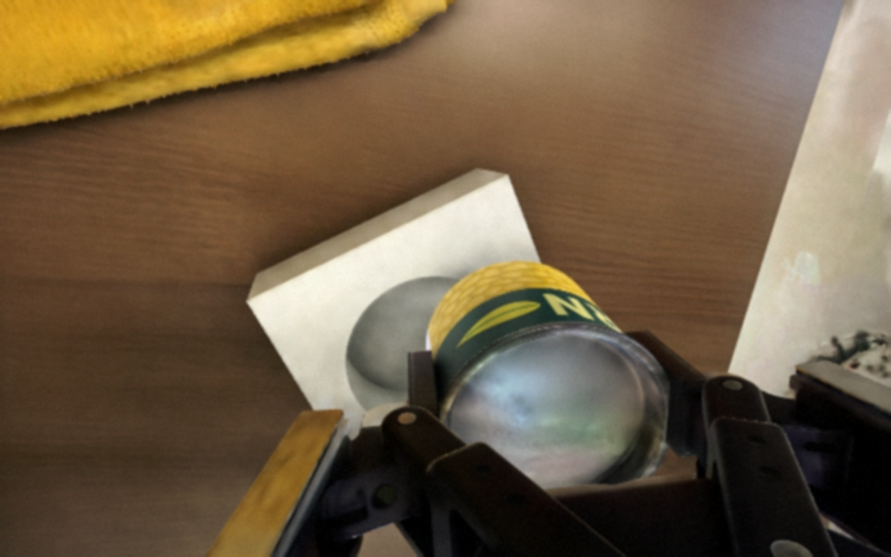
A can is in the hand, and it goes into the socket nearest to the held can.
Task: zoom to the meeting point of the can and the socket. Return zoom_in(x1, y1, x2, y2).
zoom_in(300, 60, 730, 490)
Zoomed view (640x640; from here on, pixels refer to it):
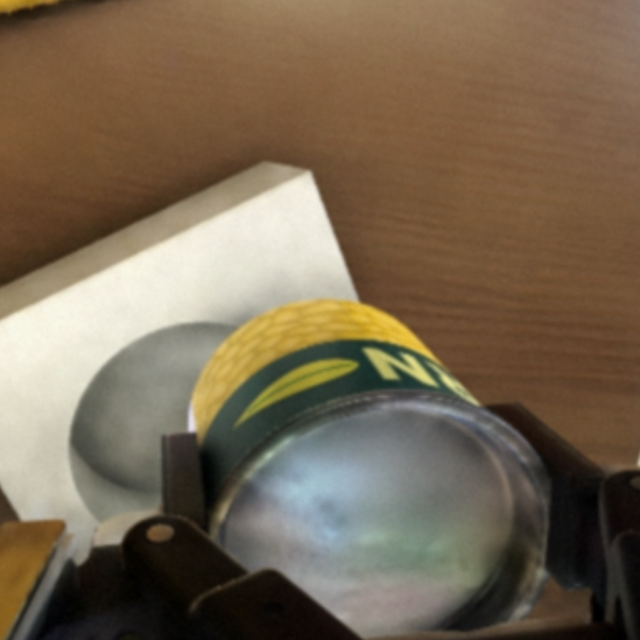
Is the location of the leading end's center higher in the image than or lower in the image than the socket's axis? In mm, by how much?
8.5 mm higher
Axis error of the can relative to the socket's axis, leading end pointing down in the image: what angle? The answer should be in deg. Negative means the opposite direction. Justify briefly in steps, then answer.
Leading end at (315, 419)
50 mm back along its center line: (372, 541)
If it were straight, that would be at (413, 520)
The difference has a component of 17.6 px down in the image
At about 4.78 px/mm, that's 17.6 / 4.78 = 3.7 mm
Its back end leans asin(3.7 / 50) = 4° that way, so its leading end points up in the image
=> -4
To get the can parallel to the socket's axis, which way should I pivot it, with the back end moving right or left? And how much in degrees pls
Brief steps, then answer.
Leading end at (315, 419)
50 mm back along its center line: (372, 541)
If it were straight, that would be at (413, 520)
The difference has a component of 38.7 px left
At about 4.95 px/mm, that's 38.7 / 4.95 = 7.8 mm
Its back end leans asin(7.8 / 50) = 9° that way, so its leading end points right
=> 9° right
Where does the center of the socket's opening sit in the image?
(195, 441)
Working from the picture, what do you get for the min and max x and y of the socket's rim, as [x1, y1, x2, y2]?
[69, 322, 311, 553]
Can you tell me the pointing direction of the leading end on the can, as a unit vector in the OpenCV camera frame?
[-0.09, -0.34, 0.94]
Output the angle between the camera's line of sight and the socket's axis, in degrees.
27
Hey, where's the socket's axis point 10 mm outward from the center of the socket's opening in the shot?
(204, 458)
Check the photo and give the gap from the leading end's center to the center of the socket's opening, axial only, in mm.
12.5
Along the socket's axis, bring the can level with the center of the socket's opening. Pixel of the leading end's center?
(298, 401)
